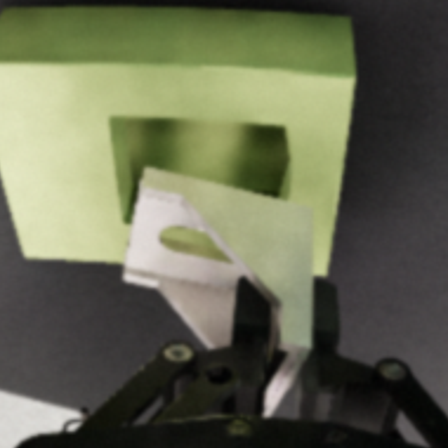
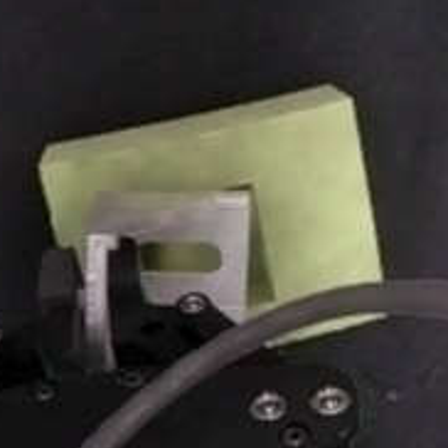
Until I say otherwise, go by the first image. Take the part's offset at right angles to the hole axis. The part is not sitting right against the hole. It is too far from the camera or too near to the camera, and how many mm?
Too far from the camera, by 6.9 mm.

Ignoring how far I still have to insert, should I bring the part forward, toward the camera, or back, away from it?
I should bring it forward.

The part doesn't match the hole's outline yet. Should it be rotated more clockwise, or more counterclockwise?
It should be rotated more counterclockwise.

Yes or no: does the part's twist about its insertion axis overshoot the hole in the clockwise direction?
Yes

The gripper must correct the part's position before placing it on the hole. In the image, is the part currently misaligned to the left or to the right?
To the right

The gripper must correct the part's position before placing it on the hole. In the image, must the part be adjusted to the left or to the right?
To the left

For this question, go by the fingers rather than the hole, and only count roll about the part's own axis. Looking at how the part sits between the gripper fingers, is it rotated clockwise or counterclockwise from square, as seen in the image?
Clockwise

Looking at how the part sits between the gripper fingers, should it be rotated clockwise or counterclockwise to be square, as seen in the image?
Counterclockwise
